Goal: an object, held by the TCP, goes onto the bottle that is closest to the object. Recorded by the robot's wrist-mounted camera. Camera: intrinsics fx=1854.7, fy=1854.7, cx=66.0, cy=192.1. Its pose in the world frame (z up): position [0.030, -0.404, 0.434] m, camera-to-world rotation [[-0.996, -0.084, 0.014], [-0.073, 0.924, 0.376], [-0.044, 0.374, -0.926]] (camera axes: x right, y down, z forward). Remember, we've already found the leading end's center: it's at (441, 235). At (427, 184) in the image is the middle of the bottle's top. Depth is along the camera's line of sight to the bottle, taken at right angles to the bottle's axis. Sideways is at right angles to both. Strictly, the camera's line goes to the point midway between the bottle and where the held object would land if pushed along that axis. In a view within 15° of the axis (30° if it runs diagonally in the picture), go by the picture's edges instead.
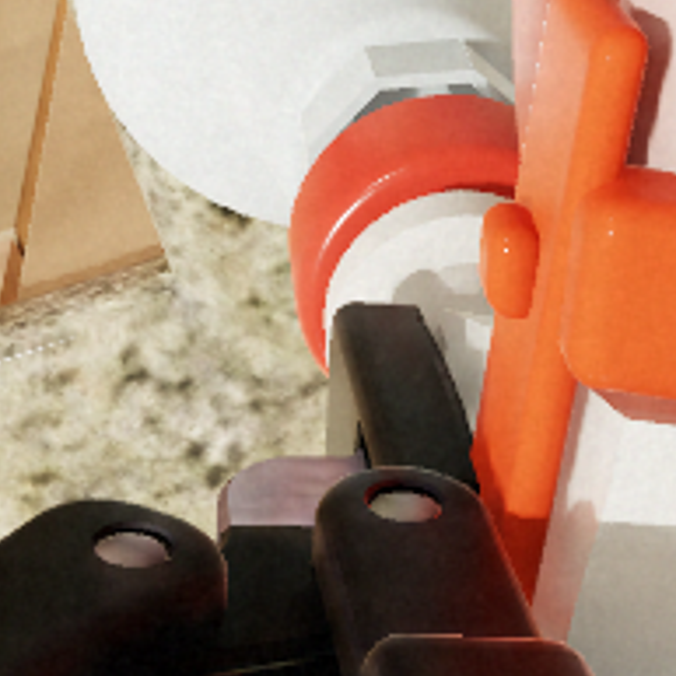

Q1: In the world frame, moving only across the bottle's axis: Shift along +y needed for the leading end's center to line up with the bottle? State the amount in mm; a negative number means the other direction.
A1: -4.4
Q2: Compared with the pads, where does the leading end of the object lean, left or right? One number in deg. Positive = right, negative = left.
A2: 1
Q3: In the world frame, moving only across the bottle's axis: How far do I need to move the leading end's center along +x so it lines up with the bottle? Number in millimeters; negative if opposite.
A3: 1.6
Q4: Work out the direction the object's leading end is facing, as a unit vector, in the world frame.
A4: [0.00, -0.04, -1.00]
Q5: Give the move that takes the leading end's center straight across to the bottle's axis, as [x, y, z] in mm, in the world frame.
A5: [1.6, -4.4, 0.0]
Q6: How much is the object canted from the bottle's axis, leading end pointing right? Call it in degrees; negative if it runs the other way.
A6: 1
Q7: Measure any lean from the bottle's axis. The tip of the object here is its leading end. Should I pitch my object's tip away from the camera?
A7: Yes.
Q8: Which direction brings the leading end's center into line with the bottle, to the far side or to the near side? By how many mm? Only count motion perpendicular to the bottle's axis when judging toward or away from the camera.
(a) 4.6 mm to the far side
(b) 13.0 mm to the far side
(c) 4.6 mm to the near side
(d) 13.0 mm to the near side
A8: c
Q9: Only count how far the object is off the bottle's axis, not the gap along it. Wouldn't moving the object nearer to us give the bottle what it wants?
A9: Yes
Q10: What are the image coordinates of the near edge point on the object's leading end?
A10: (392, 103)
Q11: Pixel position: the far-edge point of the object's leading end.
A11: (486, 360)
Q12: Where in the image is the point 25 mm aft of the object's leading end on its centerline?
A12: (475, 348)
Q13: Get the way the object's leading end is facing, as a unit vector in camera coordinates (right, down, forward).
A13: [0.05, -0.41, 0.91]
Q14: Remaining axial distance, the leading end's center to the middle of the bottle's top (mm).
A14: 3.8 mm
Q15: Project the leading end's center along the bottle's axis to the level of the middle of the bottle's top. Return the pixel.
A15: (436, 222)
